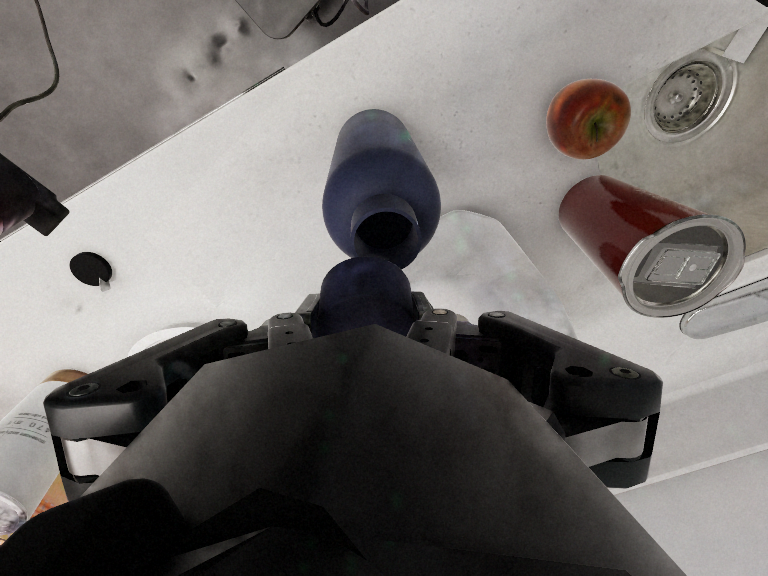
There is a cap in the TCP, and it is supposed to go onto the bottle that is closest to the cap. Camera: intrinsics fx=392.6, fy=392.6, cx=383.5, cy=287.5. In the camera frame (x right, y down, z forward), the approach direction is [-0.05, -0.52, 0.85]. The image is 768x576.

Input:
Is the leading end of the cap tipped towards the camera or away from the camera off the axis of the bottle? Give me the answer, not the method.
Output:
towards
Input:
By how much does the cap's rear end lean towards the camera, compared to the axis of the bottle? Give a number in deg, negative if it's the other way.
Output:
-8
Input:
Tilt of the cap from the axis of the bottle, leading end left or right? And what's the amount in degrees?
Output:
right, 1°
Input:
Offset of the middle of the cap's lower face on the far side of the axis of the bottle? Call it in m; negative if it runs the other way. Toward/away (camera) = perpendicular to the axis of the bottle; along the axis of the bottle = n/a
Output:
0.0137
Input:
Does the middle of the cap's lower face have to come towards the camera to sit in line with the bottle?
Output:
yes
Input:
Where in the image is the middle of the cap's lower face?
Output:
(366, 292)
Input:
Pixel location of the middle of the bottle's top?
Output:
(386, 242)
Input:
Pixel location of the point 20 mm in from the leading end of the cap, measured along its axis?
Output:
(366, 321)
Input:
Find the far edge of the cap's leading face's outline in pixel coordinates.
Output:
(369, 324)
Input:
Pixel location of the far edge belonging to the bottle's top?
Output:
(387, 273)
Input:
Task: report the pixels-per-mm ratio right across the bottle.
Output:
2.0
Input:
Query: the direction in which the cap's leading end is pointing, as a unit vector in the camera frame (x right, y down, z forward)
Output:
[-0.03, -0.64, 0.77]
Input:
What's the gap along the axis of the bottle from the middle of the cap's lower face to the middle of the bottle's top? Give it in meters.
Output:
0.0247 m
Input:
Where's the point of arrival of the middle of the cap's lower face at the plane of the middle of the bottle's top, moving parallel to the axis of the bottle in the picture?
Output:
(365, 267)
